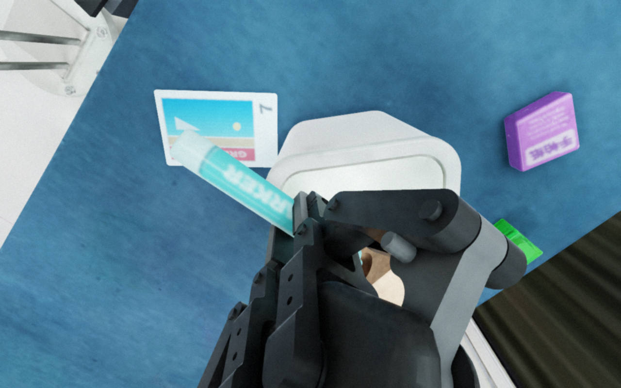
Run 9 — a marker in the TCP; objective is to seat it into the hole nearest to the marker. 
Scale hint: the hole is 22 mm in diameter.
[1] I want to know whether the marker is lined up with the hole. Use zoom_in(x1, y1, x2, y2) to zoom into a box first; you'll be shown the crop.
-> zoom_in(310, 220, 410, 320)
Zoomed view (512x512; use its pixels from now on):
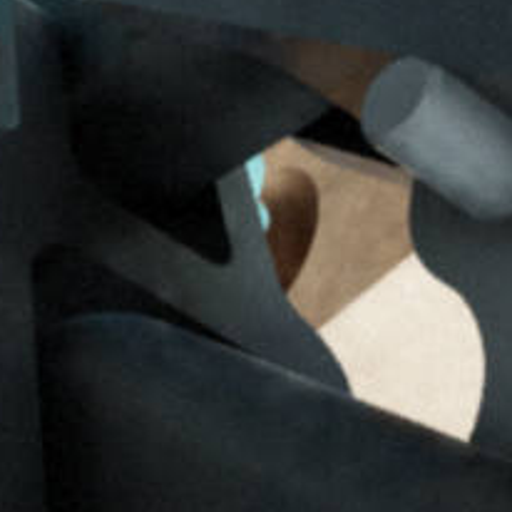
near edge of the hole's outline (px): (295, 280)
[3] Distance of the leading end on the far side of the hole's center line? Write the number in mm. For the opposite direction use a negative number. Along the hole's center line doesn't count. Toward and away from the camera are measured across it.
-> -1.8
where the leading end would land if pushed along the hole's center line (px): (273, 232)
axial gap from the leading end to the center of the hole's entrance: 1.3 mm
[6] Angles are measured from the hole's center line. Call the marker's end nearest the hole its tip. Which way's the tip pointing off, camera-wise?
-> Away from the camera.
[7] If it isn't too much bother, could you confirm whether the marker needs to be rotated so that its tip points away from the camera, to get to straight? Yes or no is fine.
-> No
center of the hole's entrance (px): (252, 251)
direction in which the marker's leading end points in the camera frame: [0.78, 0.56, 0.28]
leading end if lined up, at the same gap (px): (243, 246)
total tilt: 3°
